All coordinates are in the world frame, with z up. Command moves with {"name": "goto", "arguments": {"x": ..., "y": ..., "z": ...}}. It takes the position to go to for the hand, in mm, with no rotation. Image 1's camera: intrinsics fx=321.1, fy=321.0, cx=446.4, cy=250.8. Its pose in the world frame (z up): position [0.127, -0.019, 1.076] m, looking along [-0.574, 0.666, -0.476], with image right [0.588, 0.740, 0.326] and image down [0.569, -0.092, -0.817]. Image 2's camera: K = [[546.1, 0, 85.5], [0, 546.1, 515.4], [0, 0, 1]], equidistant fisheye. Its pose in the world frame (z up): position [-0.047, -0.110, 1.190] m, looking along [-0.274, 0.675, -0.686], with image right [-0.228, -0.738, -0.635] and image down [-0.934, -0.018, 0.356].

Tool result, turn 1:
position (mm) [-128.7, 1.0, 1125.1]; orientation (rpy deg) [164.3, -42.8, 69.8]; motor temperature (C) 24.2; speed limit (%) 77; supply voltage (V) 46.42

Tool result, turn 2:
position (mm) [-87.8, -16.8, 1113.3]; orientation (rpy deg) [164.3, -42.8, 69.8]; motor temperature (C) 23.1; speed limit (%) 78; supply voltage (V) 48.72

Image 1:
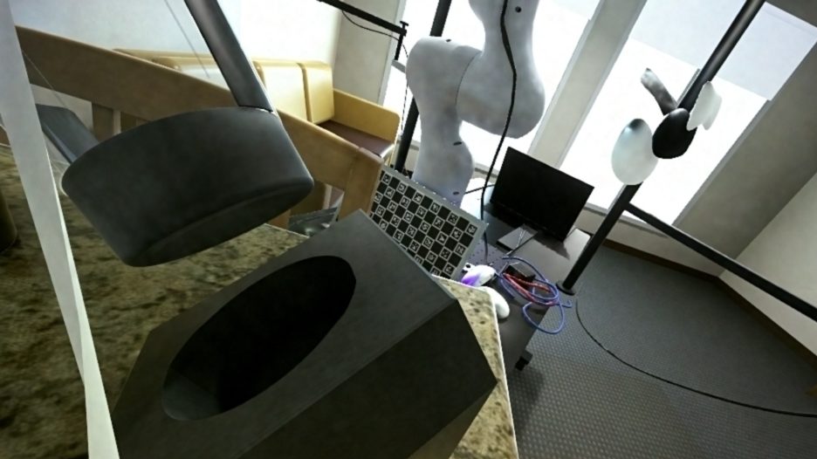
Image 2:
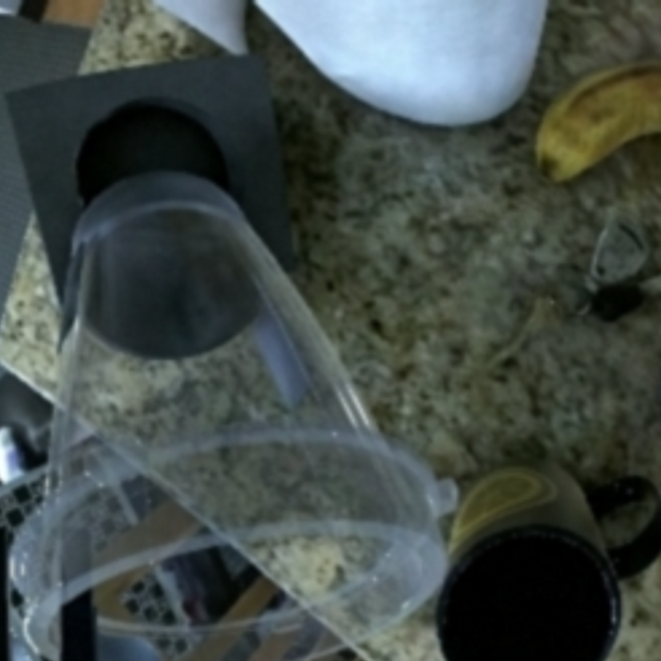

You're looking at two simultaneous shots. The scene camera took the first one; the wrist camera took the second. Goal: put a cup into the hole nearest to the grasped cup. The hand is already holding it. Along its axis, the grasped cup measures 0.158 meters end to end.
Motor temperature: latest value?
23.1 C

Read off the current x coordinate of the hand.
-87.8

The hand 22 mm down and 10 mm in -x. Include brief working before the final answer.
Now at [-87.8, -16.8, 1113.3]
Move by [-10.0, 0.0, -22.0]
x: -87.8 - 10.0 = -97.8
y: -16.8 + 0.0 = -16.8
z: 1113.3 - 22.0 = 1091.3
=> {"name": "goto", "arguments": {"x": -97.8, "y": -16.8, "z": 1091.3}}
